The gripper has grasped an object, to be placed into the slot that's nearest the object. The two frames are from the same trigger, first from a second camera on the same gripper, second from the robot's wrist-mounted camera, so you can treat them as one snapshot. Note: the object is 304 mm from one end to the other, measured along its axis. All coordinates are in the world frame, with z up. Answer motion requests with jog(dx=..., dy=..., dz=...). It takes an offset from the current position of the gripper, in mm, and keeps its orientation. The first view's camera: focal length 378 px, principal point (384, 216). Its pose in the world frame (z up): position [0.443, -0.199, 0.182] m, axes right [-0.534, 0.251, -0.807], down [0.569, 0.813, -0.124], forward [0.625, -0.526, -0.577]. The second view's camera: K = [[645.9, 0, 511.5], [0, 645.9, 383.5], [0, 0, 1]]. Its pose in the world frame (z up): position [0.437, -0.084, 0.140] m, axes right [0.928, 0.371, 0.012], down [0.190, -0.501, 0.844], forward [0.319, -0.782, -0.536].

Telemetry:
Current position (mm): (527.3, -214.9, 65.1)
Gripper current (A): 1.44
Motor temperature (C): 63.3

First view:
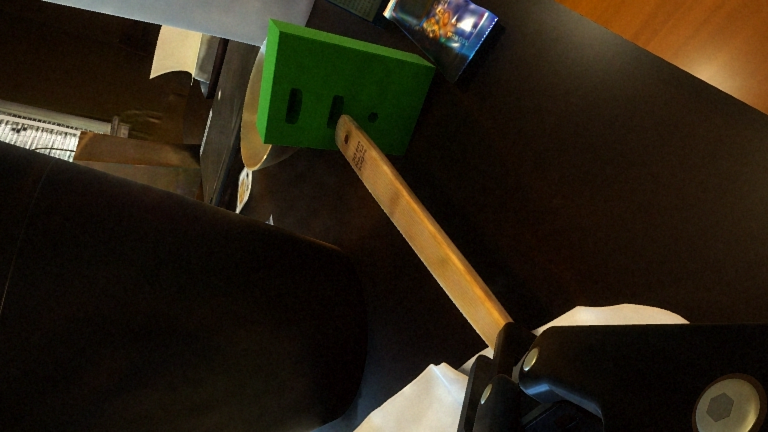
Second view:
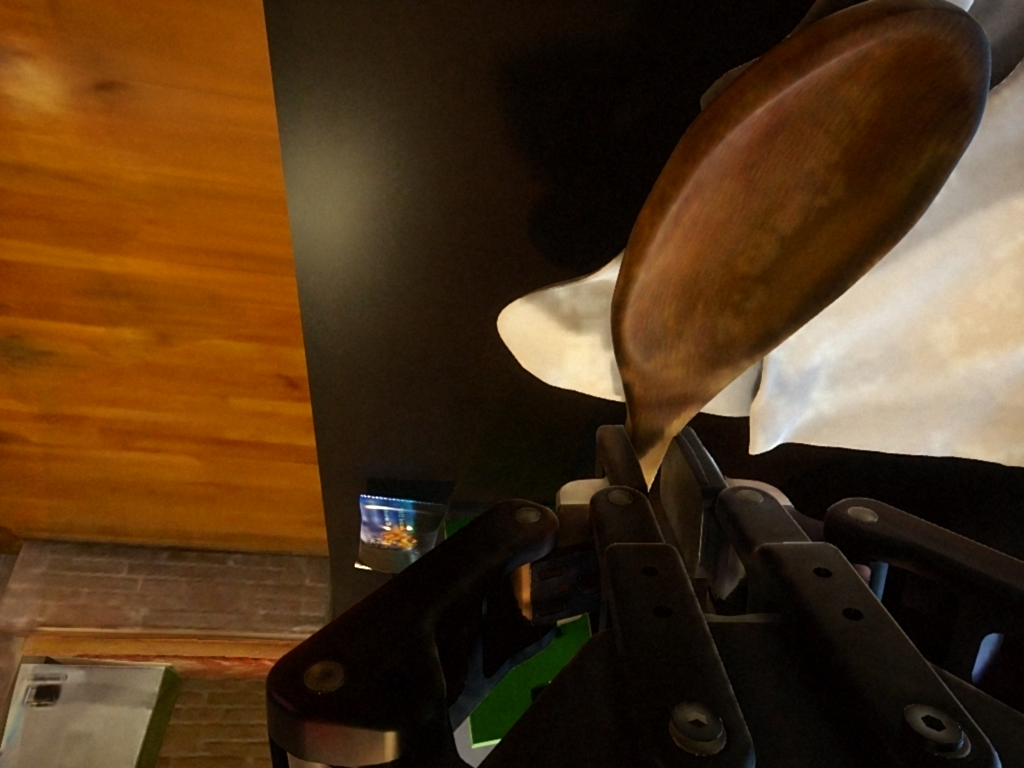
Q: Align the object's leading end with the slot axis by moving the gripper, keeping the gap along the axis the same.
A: jog(dx=-6.6, dy=-2.1, dz=5.0)
